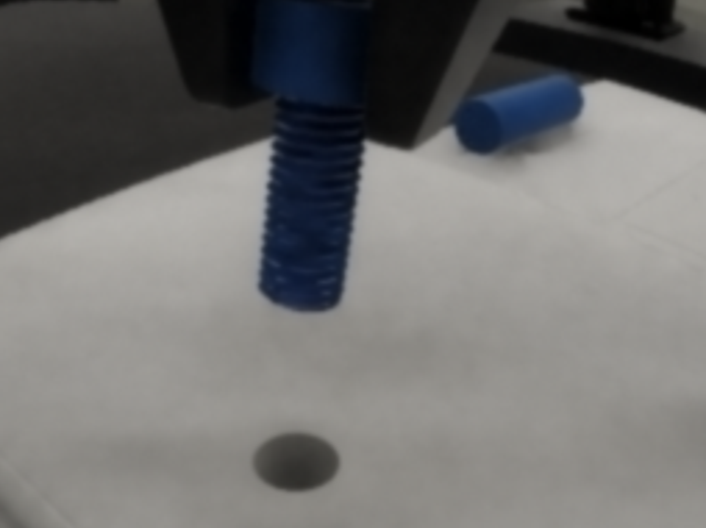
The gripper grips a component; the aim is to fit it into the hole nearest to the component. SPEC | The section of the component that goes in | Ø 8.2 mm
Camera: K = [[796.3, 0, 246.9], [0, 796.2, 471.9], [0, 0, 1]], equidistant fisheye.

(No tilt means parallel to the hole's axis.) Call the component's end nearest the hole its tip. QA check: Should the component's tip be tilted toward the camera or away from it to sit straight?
The tip should be tilted 2° away from the camera.
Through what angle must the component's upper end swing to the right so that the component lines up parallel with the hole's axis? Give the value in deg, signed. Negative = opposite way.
-6
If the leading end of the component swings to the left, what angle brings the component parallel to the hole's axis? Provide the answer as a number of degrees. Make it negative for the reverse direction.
-6
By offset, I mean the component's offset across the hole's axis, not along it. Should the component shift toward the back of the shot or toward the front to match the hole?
Toward the front
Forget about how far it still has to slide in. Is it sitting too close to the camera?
No
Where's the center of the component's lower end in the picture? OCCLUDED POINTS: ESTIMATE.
[300, 293]
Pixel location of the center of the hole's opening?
[296, 460]
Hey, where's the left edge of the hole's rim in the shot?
[253, 459]
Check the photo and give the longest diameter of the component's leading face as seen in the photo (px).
85 px
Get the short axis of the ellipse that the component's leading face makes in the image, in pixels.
39 px
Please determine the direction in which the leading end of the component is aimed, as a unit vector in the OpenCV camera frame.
[-0.07, 0.76, 0.65]
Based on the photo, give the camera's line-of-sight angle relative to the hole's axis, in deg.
48°
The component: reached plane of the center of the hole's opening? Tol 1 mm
No
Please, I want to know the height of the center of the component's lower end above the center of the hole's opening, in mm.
17 mm
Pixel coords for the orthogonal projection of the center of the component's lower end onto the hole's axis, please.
[296, 319]
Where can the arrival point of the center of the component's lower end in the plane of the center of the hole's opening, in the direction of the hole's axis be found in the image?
[299, 430]
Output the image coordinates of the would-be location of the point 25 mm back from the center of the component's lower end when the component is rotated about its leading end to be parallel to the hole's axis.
[298, 35]
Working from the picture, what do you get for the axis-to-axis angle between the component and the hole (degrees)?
7°
